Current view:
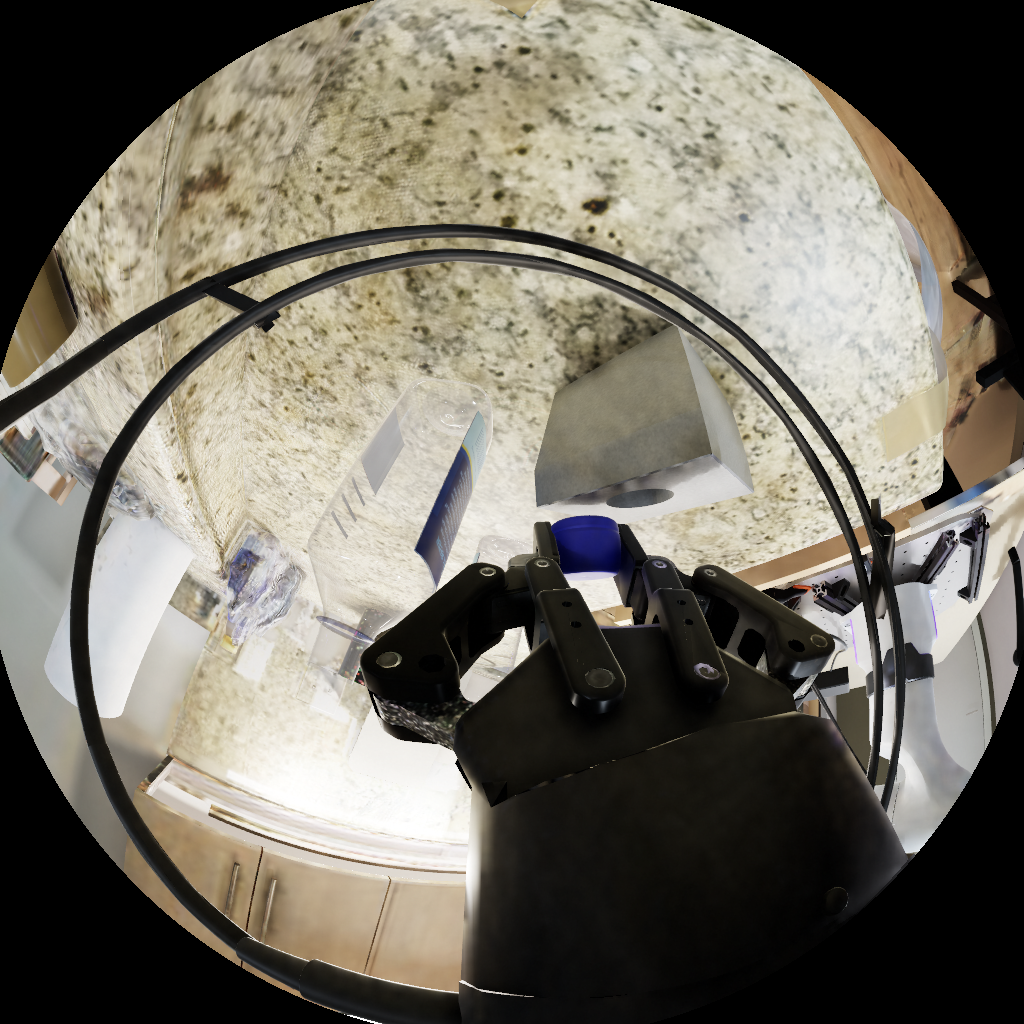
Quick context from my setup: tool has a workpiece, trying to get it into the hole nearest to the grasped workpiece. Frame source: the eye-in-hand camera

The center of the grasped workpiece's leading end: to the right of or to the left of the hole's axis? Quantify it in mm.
left, 26.8 mm
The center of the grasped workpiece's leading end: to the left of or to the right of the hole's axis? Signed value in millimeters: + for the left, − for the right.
+26.8
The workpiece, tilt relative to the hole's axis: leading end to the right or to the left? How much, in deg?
right, 1 deg
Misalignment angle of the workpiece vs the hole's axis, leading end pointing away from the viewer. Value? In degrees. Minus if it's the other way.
+5
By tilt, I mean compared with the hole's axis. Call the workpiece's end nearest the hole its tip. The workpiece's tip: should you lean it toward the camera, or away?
toward
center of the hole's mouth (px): (640, 499)
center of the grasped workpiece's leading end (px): (583, 524)
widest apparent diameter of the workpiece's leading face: 67 px
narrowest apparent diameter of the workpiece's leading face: 19 px
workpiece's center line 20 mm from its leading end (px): (586, 569)
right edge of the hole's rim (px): (674, 495)
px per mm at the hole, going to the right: 2.1
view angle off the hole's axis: 76 deg
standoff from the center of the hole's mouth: 9.9 mm
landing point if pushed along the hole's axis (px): (581, 502)
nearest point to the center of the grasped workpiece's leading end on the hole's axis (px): (642, 520)
